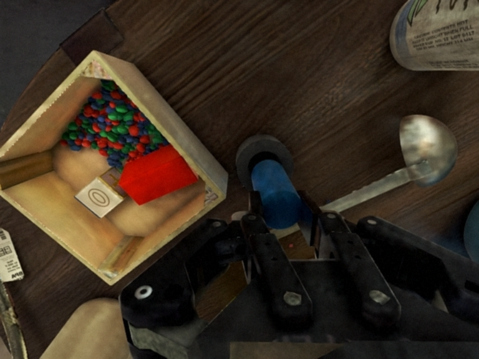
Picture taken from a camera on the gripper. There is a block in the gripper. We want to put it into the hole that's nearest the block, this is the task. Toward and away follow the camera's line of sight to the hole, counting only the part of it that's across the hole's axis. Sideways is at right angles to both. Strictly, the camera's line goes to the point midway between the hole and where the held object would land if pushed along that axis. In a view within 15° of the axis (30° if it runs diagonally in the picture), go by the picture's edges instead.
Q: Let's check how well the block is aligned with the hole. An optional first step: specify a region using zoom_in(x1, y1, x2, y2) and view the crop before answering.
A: zoom_in(200, 120, 310, 230)
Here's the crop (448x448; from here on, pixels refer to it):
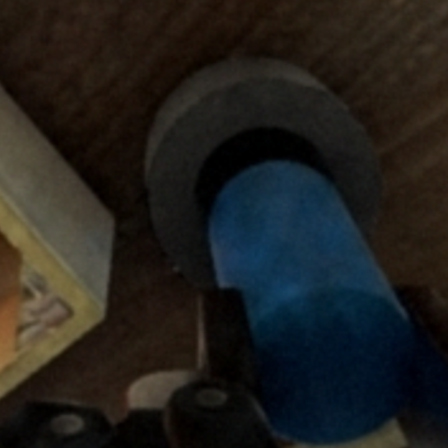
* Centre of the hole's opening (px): (264, 196)
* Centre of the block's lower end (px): (275, 224)
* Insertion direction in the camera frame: [-0.01, -0.32, 0.95]
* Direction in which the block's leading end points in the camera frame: [-0.03, -0.40, 0.92]
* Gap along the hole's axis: 0.16 cm
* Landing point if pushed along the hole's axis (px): (275, 222)
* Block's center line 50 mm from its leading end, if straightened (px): (314, 316)

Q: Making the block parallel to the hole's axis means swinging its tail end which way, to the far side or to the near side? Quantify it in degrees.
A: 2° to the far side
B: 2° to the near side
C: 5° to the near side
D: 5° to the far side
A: C

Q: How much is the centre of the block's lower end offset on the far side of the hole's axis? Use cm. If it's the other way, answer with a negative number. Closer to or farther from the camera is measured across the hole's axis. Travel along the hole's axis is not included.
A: 0.62

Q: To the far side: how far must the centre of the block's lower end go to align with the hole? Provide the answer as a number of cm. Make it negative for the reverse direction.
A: -0.62
